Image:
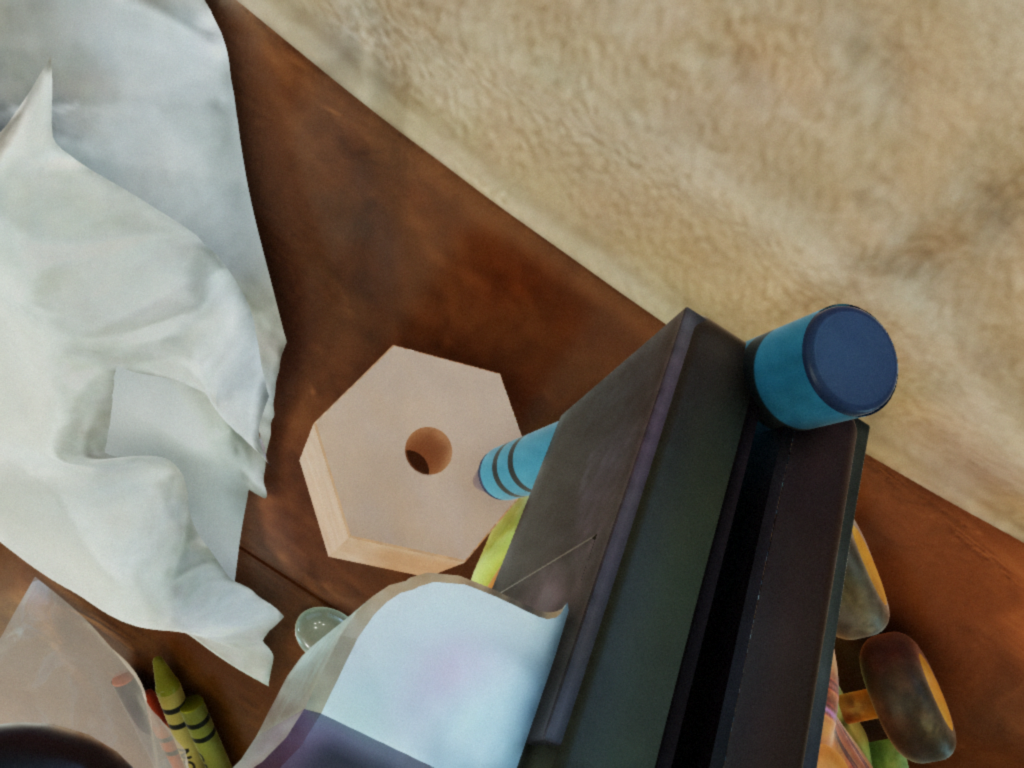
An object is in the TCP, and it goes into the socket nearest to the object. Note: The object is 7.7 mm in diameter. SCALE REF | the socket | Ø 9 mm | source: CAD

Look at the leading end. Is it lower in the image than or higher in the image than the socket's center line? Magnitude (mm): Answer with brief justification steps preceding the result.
Leading end at (480, 481), socket at (428, 450)
Gap along the axis ≈ 27.6 mm
Pushed straight in, it lands at (440, 508)
Its miss has a component of 56.8 px down in the image
Scale that way ≈ 5.39 px/mm
Offset = 56.8 / 5.39 = 10.5 mm
Answer: Lower, 10.5 mm
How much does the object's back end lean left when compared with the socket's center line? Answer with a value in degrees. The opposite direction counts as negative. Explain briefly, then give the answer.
Leading end at (480, 481)
50 mm back along its center line: (621, 434)
If it were straight, that would be at (607, 395)
The difference has a component of 14.1 px right
At about 9.02 px/mm, that's 14.1 / 9.02 = 1.6 mm
Its back end leans asin(1.6 / 50) = 2° that way, so its leading end points left
Answer: -2
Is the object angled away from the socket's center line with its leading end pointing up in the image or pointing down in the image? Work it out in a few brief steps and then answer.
Leading end at (480, 481)
50 mm back along its center line: (621, 434)
If it were straight, that would be at (607, 395)
The difference has a component of 38.1 px down in the image
At about 9.42 px/mm, that's 38.1 / 9.42 = 4.0 mm
Its back end leans asin(4.0 / 50) = 5° that way, so its leading end points up in the image
Answer: Up
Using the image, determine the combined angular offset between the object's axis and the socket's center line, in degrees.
5 deg
